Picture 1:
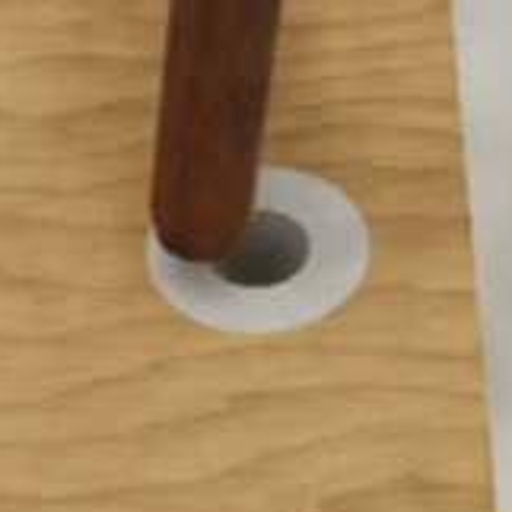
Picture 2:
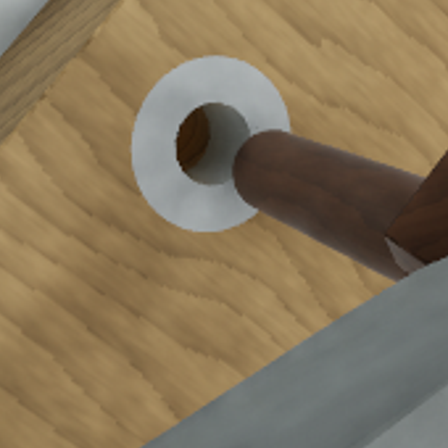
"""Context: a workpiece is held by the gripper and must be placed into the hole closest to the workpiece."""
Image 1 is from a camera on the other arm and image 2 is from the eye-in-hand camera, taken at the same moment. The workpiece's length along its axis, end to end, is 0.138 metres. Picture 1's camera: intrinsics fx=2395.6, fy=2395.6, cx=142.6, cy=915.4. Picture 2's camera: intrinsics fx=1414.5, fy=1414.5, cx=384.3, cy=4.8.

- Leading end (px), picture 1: x=197, y=237
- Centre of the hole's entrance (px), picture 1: x=257, y=248
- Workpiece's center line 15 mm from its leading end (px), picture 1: x=211, y=117
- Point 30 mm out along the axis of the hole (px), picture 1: x=252, y=24
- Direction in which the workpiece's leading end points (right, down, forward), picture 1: [-0.08, 0.58, 0.81]
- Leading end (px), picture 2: x=263, y=166
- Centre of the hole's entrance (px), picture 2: x=213, y=144
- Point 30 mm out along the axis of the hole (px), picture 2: x=324, y=169
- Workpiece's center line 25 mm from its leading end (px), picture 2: x=324, y=192
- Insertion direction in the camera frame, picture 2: [-0.54, -0.02, 0.84]
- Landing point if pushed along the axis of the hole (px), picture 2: x=251, y=163
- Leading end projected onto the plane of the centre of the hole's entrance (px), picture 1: x=198, y=261

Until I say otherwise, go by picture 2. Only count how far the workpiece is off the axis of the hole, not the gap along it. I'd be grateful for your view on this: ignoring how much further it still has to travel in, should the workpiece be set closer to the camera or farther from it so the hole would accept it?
closer

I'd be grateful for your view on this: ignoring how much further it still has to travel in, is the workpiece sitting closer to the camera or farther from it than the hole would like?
farther

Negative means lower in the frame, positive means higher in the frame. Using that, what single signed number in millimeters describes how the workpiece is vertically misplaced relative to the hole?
-1.4 mm

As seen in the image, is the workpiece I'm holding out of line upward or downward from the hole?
downward

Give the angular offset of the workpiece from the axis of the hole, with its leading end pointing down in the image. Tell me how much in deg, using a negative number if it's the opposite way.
-3

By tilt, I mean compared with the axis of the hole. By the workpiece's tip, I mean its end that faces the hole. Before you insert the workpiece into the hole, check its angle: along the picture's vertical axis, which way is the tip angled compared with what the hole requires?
Up

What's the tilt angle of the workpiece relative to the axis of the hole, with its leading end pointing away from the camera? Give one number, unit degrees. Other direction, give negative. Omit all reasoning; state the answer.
10

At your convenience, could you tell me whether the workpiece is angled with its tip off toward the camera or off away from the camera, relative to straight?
Away

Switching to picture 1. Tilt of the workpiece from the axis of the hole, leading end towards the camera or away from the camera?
Towards

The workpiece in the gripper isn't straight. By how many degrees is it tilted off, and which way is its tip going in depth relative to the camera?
7°, tip toward the camera
